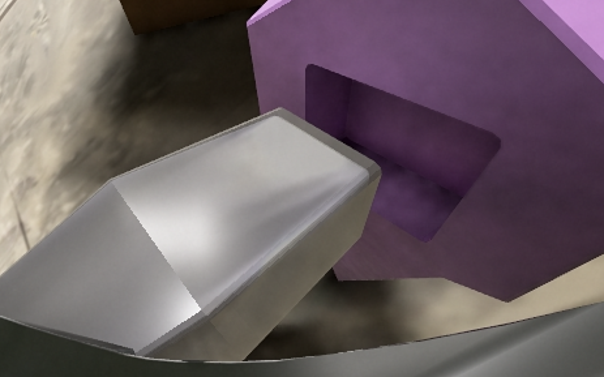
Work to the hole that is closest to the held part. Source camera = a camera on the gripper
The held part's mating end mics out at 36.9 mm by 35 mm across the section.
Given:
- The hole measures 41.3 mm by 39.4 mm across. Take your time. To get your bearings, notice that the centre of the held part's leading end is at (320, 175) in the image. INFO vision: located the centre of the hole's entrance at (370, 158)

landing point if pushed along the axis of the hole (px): (357, 145)
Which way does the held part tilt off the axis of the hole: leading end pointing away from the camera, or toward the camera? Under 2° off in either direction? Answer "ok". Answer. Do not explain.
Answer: ok
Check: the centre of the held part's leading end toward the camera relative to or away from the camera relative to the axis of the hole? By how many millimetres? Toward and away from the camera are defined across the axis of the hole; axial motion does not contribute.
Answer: toward, 0.2 mm
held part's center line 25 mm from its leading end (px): (234, 236)
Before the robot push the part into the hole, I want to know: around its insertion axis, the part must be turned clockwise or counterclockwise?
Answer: Clockwise
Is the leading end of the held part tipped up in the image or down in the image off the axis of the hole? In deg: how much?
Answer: down, 4.1°
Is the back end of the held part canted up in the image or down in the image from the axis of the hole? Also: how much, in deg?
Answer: up, 4.1°
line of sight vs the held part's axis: 65.9°
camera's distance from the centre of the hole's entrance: 10.6 cm
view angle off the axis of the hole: 61.7°
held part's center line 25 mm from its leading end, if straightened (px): (238, 241)
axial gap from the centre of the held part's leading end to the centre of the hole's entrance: 9.9 mm
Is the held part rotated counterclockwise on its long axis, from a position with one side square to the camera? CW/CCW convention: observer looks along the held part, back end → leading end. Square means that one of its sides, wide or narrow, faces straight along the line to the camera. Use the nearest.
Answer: yes
